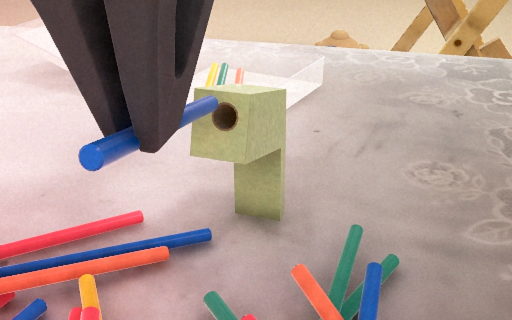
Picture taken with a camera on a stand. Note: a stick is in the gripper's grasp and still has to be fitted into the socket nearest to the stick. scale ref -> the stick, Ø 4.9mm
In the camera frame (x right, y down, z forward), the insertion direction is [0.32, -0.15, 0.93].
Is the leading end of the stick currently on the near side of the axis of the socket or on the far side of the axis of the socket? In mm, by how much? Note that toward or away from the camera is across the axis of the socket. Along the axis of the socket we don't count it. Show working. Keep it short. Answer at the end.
Leading end at (210, 103), socket at (224, 116)
Gap along the axis ≈ 6.4 mm
Pushed straight in, it lands at (219, 102)
Its miss has a component of 2.8 px to the far side
Scale that way ≈ 3.09 px/mm
Offset = 2.8 / 3.09 = 0.9 mm
=> far side, 0.9 mm
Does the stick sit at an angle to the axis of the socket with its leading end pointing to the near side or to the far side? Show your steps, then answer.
If it were straight, the stick would be seen about 23° from end-on
It's seen about 18° from end-on
Its back end leans 23 - 18 = 5° to the near side, so its leading end points to the far side
=> far side
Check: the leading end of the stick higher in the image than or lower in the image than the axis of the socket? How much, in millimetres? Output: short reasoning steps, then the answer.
Leading end at (210, 103), socket at (224, 116)
Gap along the axis ≈ 6.4 mm
Pushed straight in, it lands at (219, 102)
Its miss has a component of 15.5 px toward the top of the picture
Scale that way ≈ 3.35 px/mm
Offset = 15.5 / 3.35 = 4.6 mm
=> higher, 4.6 mm
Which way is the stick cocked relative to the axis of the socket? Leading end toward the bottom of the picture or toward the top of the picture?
up
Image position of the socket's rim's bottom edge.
(227, 129)
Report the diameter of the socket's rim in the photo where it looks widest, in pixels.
25 px
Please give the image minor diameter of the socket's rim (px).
23 px
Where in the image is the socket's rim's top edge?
(222, 104)
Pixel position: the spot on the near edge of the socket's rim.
(236, 114)
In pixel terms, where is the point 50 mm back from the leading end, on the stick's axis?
(145, 133)
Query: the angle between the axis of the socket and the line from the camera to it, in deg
22°
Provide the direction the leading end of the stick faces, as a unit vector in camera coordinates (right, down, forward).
[0.20, -0.21, 0.95]
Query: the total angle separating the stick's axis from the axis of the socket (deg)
8°
